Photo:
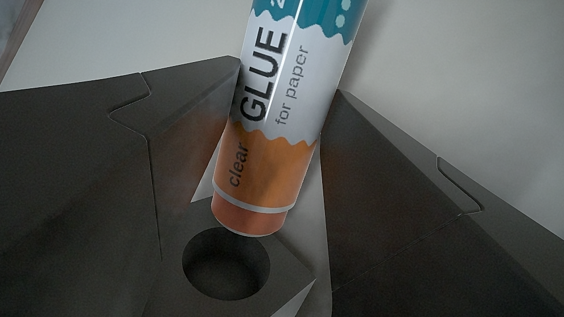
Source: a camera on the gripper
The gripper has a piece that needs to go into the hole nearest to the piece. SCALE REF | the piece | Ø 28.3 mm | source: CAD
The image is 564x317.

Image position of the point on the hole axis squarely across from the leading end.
[235, 235]

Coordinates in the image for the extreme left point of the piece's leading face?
[213, 207]

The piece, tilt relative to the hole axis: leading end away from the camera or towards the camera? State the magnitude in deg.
8 degrees towards

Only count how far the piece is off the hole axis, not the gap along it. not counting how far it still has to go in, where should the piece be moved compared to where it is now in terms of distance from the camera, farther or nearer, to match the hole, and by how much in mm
nearer, 10.1 mm

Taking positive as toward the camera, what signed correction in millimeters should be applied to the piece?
+10.1 mm

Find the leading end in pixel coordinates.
[246, 216]

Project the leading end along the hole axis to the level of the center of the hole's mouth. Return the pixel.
[239, 239]

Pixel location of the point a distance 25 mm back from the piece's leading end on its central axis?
[265, 151]

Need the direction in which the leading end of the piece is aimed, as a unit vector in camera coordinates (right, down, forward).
[-0.28, 0.89, 0.36]

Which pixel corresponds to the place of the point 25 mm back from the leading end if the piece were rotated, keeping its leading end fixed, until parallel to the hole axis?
[265, 155]
